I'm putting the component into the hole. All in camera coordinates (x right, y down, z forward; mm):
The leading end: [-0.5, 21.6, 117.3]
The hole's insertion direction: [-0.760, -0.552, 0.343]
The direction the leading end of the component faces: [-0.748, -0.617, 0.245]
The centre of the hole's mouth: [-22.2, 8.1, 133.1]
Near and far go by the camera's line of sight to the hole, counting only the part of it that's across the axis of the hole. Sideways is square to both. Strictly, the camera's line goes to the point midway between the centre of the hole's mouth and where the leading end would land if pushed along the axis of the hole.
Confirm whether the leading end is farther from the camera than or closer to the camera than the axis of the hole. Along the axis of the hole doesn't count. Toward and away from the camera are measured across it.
closer
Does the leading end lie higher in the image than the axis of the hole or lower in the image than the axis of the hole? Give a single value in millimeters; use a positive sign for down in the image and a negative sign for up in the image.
-0.9
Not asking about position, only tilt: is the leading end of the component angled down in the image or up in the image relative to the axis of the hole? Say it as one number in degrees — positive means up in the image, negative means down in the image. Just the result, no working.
2
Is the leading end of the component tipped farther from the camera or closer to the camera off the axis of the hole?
closer
